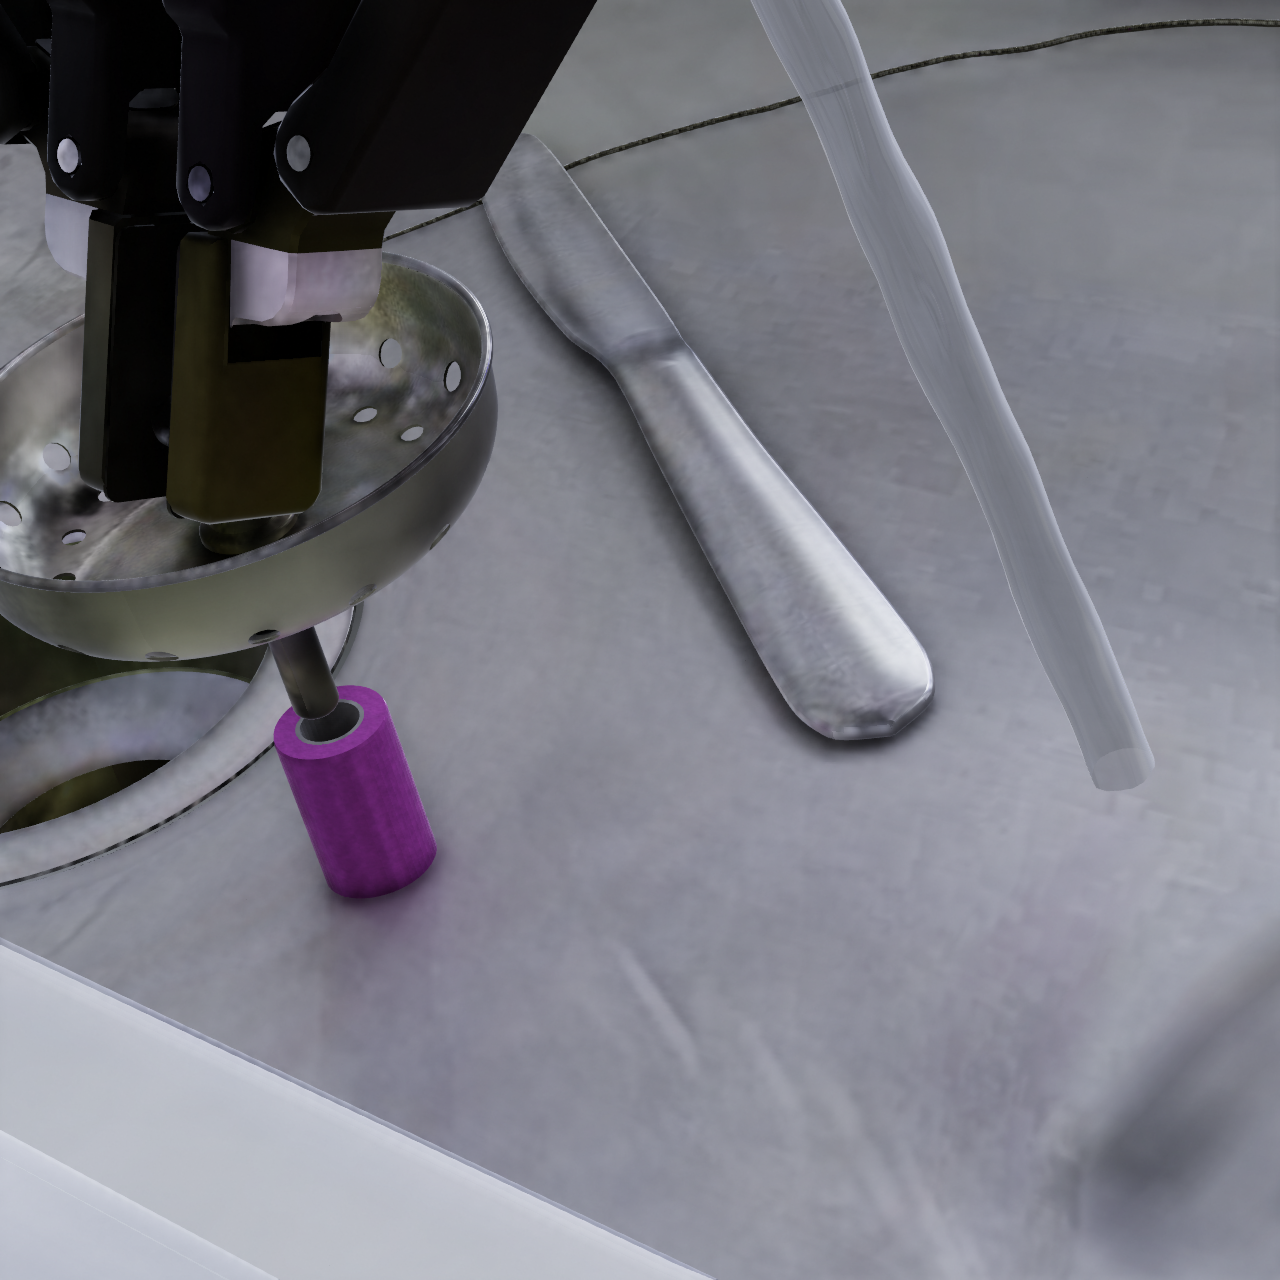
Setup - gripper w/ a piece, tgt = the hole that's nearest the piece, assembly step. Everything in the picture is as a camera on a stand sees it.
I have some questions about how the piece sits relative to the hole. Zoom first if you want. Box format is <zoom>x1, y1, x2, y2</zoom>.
<zoom>180, 580, 520, 920</zoom>
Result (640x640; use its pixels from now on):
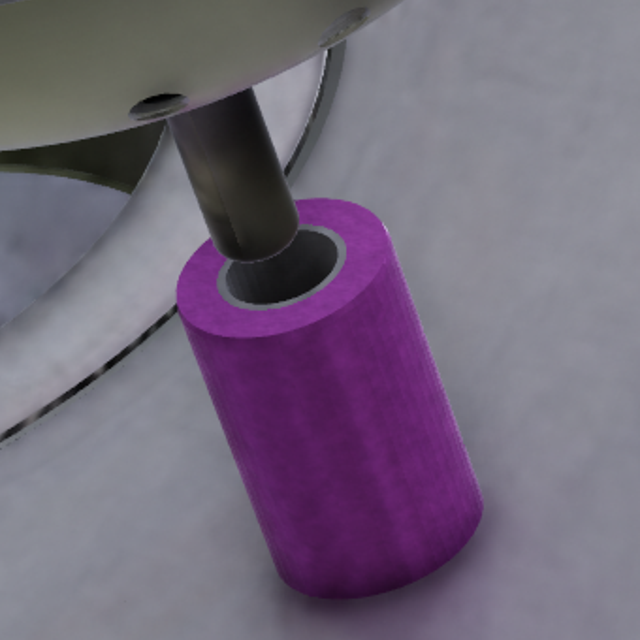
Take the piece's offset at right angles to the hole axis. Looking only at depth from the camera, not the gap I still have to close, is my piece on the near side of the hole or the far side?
It's on the near side.
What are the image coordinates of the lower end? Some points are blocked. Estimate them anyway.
(261, 242)
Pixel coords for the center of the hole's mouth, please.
(281, 267)
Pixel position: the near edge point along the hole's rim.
(293, 298)
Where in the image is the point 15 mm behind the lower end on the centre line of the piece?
(202, 85)
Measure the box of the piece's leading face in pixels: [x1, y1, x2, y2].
[217, 213, 304, 270]
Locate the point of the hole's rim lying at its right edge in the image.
(336, 246)
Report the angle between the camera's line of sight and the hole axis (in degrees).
56
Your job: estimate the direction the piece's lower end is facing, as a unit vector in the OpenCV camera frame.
[0.24, 0.78, 0.57]
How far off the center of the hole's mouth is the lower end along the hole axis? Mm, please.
5.6 mm
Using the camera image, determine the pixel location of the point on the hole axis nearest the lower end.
(260, 210)
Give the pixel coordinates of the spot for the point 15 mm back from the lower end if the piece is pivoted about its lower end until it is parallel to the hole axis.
(202, 84)
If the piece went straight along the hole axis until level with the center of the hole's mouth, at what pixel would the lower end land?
(282, 299)
